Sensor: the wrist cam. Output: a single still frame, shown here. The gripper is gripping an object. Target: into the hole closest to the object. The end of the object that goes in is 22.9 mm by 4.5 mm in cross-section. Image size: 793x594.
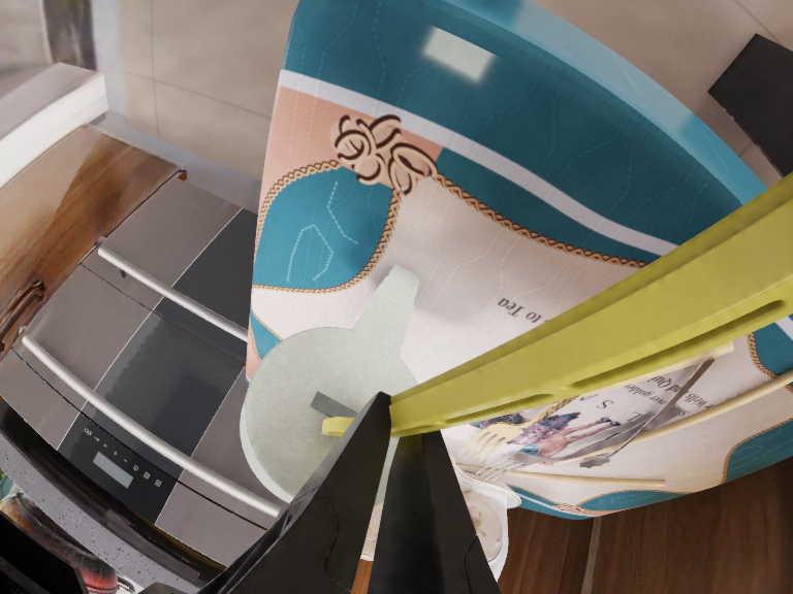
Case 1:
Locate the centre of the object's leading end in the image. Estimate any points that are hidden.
[348, 432]
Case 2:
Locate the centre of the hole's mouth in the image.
[343, 414]
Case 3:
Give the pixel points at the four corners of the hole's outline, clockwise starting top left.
[317, 390], [375, 421], [369, 437], [309, 406]
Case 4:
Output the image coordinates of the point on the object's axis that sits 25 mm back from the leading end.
[371, 426]
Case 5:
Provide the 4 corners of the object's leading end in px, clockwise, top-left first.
[322, 421], [376, 430], [374, 442], [320, 434]
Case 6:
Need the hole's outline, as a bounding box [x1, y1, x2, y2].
[309, 390, 375, 437]
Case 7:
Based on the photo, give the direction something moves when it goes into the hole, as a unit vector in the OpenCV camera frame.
[-0.42, 0.48, 0.77]
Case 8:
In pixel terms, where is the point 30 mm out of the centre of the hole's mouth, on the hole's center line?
[373, 393]
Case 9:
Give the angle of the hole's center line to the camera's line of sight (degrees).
22
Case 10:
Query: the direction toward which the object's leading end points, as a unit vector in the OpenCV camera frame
[-0.38, 0.39, 0.84]
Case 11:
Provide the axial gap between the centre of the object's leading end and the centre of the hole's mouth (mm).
2.2
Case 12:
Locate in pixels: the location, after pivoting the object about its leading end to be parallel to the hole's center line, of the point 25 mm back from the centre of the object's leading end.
[374, 417]
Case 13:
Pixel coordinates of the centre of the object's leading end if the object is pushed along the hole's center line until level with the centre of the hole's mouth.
[347, 433]
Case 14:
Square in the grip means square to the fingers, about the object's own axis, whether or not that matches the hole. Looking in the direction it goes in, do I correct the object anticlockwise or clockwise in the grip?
clockwise
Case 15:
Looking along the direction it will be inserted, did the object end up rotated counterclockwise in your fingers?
Yes
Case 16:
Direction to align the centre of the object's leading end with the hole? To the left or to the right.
left
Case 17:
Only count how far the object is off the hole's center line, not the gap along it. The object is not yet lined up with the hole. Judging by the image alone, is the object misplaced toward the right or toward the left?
Toward the right
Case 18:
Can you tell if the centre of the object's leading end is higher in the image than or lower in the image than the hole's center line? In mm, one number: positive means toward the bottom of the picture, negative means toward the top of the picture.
+7.1
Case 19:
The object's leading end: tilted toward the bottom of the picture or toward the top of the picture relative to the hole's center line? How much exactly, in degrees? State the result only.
6 degrees up
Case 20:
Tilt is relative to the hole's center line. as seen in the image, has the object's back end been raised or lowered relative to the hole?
it's been lowered.
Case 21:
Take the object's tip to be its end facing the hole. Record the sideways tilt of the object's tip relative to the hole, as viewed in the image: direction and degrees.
Right, 2°
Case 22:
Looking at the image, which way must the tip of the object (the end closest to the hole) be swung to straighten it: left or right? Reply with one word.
left
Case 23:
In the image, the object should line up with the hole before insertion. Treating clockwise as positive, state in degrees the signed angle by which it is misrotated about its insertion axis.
-18°
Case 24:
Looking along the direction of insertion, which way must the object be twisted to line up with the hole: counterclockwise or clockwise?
clockwise
